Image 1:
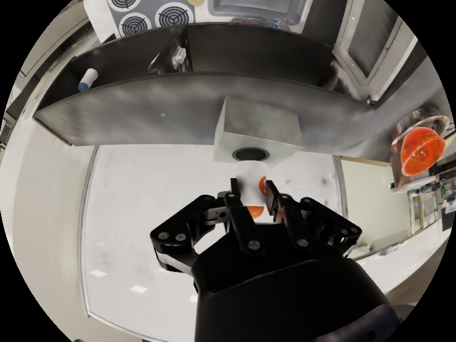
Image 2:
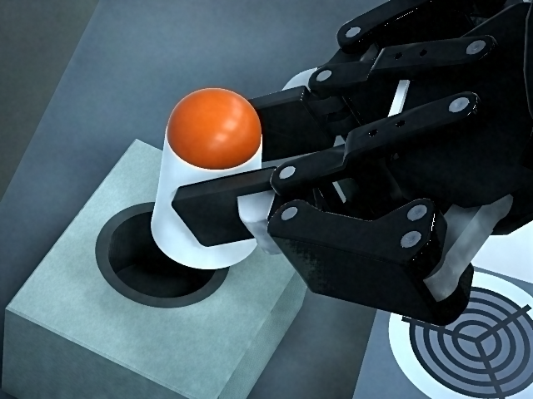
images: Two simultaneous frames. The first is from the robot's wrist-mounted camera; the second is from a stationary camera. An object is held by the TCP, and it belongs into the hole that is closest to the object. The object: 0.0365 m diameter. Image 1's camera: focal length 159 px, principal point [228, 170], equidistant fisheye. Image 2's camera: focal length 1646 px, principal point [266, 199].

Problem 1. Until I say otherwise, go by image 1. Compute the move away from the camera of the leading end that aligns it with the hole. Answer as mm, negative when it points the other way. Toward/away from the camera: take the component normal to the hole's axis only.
13
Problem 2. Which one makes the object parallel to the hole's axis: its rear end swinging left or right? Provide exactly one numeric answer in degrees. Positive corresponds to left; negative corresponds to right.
0
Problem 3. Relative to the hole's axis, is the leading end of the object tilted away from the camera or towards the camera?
Towards
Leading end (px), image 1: [250, 165]
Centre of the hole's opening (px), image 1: [250, 155]
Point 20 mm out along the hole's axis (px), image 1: [251, 171]
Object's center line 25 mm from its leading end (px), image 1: [250, 188]
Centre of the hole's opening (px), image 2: [163, 253]
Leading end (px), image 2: [206, 226]
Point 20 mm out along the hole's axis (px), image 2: [169, 216]
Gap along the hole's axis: 17 mm
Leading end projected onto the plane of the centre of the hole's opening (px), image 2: [200, 258]
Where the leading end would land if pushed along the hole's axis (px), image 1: [250, 151]
